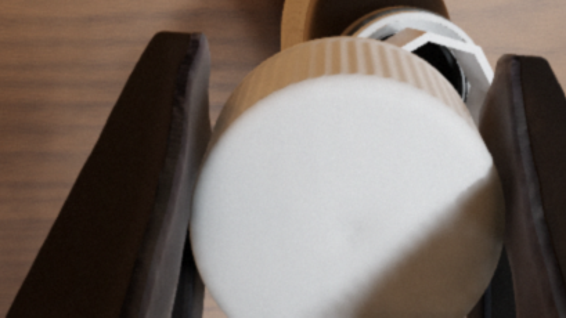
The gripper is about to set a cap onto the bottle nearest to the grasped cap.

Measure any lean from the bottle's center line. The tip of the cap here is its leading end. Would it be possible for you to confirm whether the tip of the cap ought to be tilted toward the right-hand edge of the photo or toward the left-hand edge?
It ought to be tilted toward the left-hand edge.
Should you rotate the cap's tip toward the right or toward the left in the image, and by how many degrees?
Toward the left, 10°
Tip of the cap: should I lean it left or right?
Left.
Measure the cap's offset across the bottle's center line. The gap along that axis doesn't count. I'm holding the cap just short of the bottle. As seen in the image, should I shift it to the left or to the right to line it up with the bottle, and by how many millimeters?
To the right, 23.0 mm
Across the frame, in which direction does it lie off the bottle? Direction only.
left
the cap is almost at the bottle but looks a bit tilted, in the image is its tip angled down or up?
its tip is angled up.
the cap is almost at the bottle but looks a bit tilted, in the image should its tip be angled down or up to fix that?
its tip should be angled down.
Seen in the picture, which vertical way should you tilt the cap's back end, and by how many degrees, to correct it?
Up, 7°
